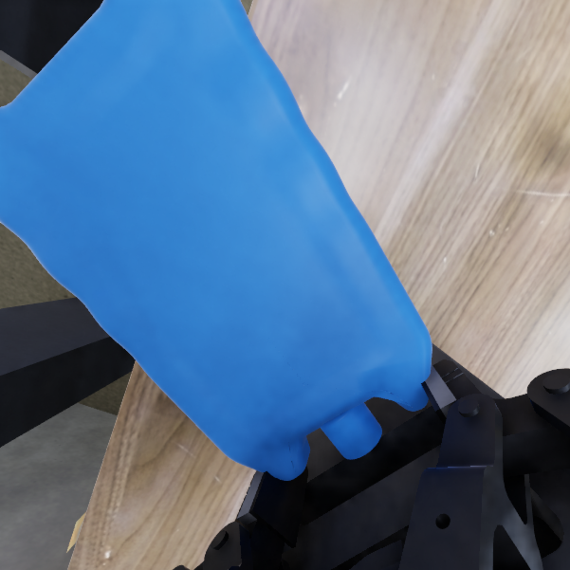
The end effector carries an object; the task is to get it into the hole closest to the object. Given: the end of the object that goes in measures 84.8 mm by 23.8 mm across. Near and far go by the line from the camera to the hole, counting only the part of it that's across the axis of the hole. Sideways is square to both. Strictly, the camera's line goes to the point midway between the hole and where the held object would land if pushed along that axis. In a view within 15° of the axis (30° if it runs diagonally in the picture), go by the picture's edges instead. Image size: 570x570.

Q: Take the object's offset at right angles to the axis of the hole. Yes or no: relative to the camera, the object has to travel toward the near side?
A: No
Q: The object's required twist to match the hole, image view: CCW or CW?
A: CCW
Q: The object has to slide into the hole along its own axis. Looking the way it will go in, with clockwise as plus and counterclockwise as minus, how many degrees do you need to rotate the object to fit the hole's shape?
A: -5°
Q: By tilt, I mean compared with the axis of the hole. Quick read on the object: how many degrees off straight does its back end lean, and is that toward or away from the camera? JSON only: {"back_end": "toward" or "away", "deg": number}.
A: {"back_end": "away", "deg": 5}
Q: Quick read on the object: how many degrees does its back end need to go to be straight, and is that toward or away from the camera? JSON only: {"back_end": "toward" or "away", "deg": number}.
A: {"back_end": "toward", "deg": 5}
